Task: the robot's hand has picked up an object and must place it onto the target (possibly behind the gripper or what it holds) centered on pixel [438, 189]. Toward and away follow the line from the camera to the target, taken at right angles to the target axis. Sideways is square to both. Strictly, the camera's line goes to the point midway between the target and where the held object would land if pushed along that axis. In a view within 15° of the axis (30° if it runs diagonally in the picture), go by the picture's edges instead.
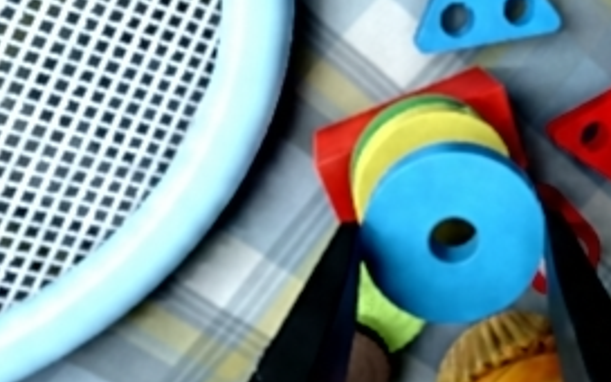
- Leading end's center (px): (454, 223)
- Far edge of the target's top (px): (467, 253)
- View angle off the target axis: 28°
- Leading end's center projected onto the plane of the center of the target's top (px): (441, 195)
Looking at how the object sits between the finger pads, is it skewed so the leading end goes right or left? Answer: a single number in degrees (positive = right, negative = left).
0
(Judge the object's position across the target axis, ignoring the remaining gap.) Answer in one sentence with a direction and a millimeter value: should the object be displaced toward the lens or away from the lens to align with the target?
It should be displaced 2.0 mm toward the lens.
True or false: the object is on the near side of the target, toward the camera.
False
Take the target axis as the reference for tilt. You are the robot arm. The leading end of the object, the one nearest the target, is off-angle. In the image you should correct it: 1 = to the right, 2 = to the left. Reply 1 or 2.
2
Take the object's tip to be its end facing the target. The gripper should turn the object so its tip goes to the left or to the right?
So the tip goes to the left.
